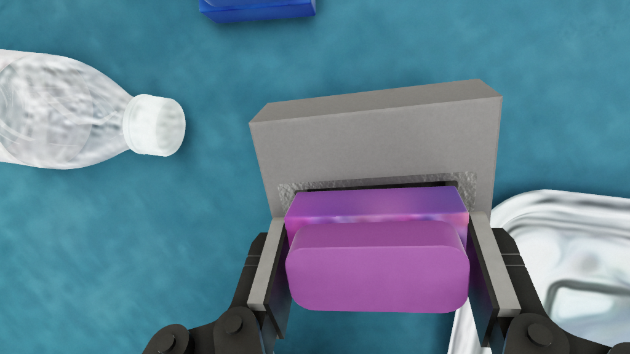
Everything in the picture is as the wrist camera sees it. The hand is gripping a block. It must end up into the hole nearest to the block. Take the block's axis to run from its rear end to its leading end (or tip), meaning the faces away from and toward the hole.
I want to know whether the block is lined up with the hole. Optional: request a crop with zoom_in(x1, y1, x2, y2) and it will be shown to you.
zoom_in(190, 34, 510, 354)
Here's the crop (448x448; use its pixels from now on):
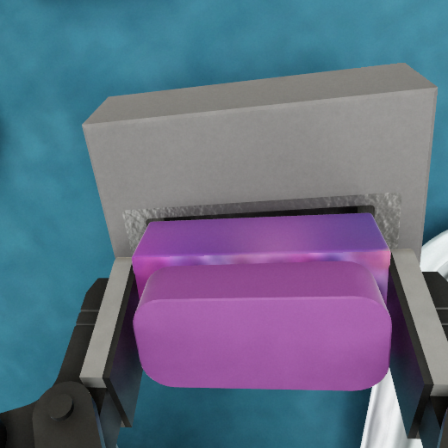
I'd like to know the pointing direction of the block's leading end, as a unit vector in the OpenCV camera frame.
[0.15, -0.39, 0.91]
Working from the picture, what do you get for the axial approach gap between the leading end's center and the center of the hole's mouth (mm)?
2.4 mm
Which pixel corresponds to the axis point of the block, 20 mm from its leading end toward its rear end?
(259, 304)
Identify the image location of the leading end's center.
(258, 263)
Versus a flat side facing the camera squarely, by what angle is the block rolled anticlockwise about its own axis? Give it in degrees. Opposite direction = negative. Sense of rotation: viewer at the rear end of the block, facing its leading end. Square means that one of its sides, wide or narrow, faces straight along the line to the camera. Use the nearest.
1
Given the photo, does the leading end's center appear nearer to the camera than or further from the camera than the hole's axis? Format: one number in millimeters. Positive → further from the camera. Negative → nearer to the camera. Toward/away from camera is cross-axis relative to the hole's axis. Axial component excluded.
-0.4
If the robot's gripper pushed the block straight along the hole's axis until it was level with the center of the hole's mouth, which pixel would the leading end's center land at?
(258, 258)
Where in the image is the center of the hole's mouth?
(258, 259)
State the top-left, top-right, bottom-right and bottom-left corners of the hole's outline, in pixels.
(145, 218), (374, 204), (370, 299), (162, 305)
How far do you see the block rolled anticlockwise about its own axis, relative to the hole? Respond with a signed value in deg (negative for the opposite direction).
-1
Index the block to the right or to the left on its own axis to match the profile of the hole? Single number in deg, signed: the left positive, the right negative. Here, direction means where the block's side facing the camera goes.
1
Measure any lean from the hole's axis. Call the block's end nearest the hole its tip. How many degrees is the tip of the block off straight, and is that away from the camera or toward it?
5°, away from the camera
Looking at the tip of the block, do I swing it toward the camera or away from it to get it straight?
Toward
